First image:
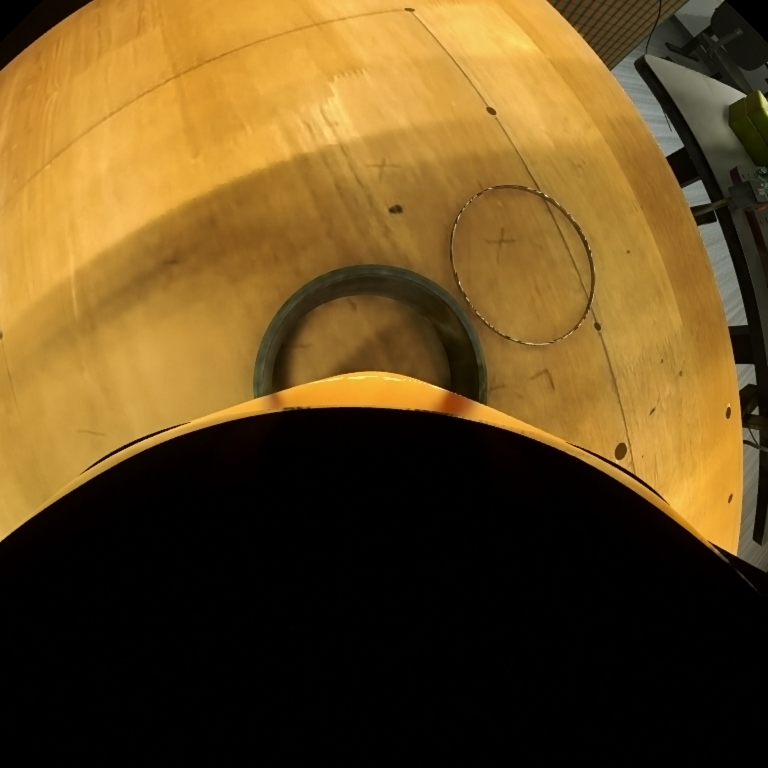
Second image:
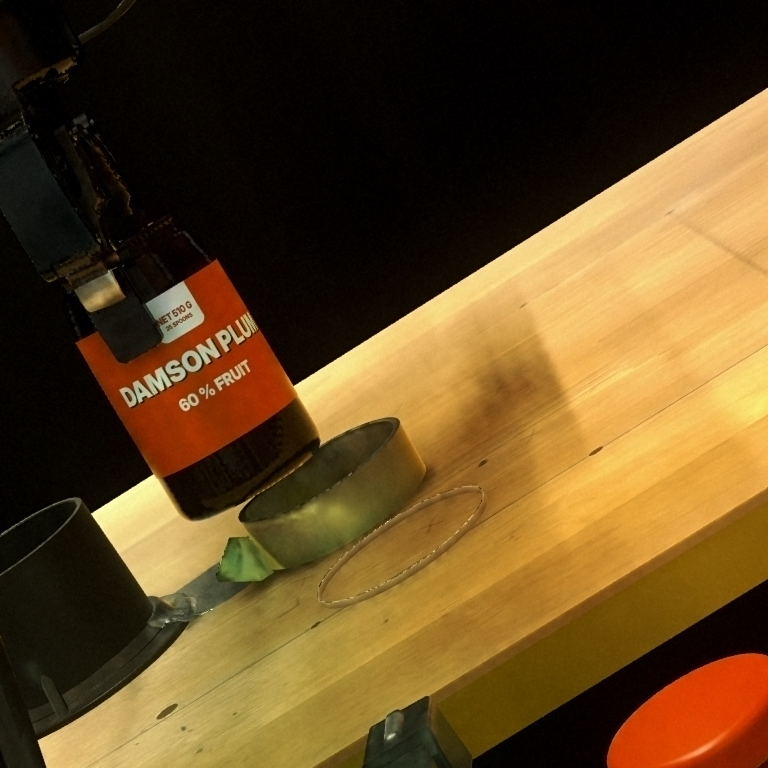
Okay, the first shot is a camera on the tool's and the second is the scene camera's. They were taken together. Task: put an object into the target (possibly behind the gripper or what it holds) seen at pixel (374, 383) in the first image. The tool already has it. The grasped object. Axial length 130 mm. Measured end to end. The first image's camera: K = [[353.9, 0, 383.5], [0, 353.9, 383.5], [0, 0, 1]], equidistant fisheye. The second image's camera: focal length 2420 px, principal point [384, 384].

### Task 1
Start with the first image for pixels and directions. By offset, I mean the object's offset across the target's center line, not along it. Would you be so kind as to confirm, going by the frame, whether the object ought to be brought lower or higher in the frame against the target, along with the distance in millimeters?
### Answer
Higher, 31.6 mm
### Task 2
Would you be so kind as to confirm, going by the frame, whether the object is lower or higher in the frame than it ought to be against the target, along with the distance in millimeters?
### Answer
Lower, 31.6 mm
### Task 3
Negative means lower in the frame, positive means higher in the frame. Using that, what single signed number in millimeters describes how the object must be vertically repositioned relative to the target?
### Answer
+31.6 mm
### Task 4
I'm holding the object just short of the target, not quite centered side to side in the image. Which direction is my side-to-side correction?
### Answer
Rightward.
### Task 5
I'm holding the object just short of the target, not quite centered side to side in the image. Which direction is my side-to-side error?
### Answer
Leftward.
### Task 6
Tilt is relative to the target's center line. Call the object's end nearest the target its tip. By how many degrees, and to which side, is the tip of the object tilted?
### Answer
6° to the right
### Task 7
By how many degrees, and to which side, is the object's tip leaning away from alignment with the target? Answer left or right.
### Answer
6 degrees, right
